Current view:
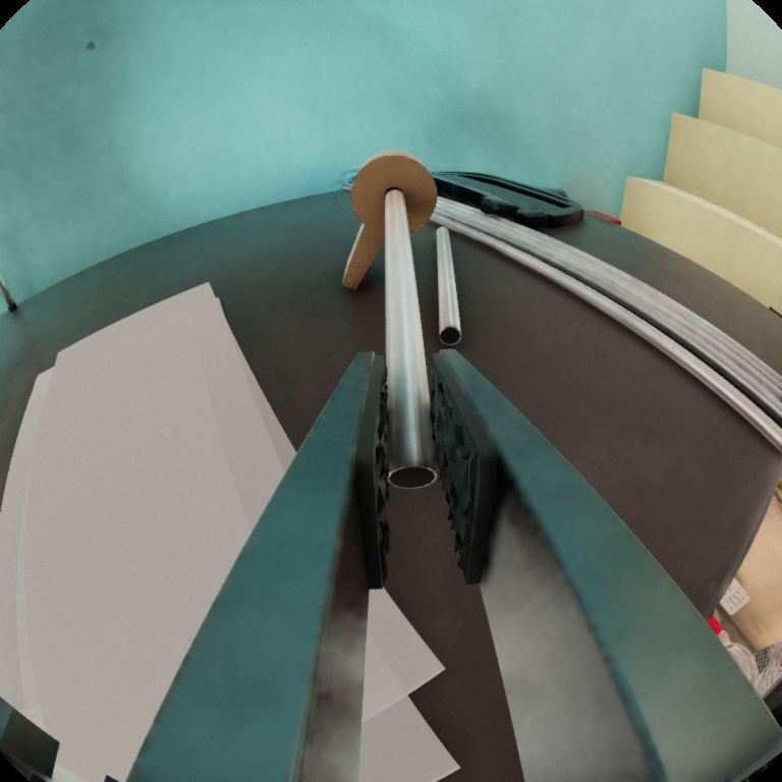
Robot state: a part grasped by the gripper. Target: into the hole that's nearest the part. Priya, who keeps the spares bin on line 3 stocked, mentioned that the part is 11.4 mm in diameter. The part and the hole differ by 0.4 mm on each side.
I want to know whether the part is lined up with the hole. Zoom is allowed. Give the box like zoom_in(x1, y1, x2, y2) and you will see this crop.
zoom_in(330, 130, 440, 240)
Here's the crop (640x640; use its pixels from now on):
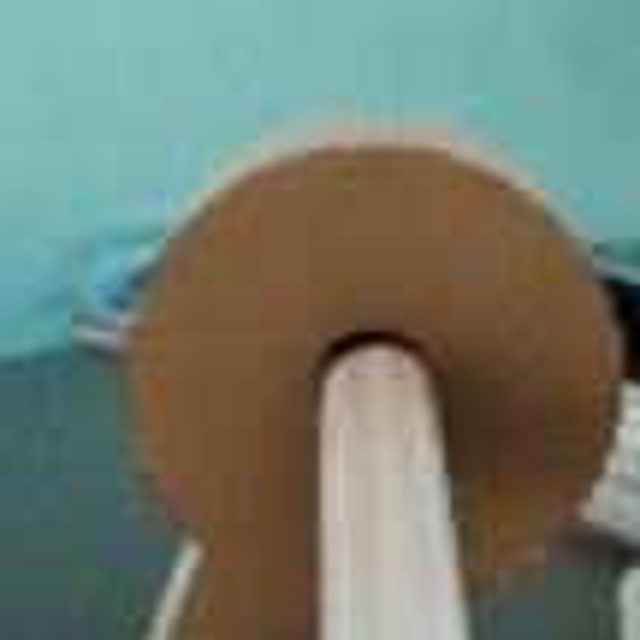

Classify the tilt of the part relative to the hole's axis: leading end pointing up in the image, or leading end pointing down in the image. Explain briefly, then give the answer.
Leading end at (377, 395)
50 mm back along its center line: (391, 594)
If it were straight, that would be at (387, 523)
The difference has a component of 72.7 px down in the image
At about 11.49 px/mm, that's 72.7 / 11.49 = 6.3 mm
Its rear end leans asin(6.3 / 50) = 7° that way, so its leading end points up in the image
Answer: up

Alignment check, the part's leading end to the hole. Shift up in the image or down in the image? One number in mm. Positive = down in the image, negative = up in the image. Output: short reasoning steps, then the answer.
Leading end at (377, 395), hole at (373, 385)
Gap along the axis ≈ 4.5 mm
Pushed straight in, it lands at (376, 386)
Its miss has a component of 1.5 px down in the image
Scale that way ≈ 9.09 px/mm
Offset = 1.5 / 9.09 = 0.2 mm
Answer: -0.2

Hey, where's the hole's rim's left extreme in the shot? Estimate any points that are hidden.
(312, 385)

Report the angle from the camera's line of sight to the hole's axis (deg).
12°
